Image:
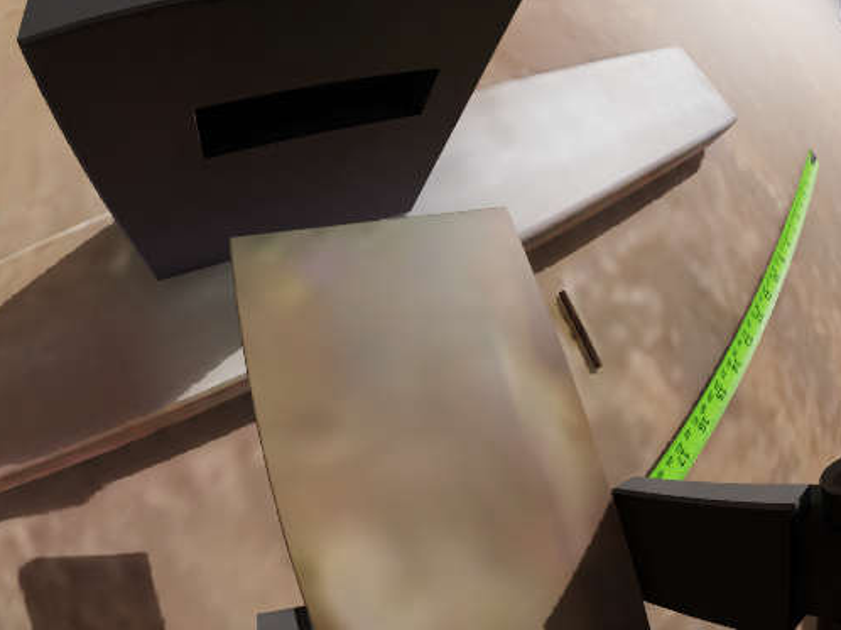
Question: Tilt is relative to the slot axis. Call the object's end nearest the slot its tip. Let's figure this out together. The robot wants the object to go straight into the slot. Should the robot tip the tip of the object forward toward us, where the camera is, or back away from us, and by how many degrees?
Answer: Forward toward us, 6 degrees.

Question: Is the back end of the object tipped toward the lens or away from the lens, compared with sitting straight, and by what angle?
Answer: Toward the lens, 6°

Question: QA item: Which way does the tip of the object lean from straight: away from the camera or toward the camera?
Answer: The tip leans 6° away from the camera.

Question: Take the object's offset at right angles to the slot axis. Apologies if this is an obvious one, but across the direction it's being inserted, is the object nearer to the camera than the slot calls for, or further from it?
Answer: nearer

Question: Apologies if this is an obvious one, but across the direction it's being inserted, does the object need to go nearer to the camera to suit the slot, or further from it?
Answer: further

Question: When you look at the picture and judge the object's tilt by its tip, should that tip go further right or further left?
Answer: The tip should go further left.

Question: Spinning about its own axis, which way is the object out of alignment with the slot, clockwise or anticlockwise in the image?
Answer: It's out clockwise.

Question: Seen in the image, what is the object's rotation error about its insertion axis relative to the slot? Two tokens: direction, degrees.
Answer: clockwise 3

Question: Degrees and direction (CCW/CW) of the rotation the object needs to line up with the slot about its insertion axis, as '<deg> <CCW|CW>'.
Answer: 3 CCW
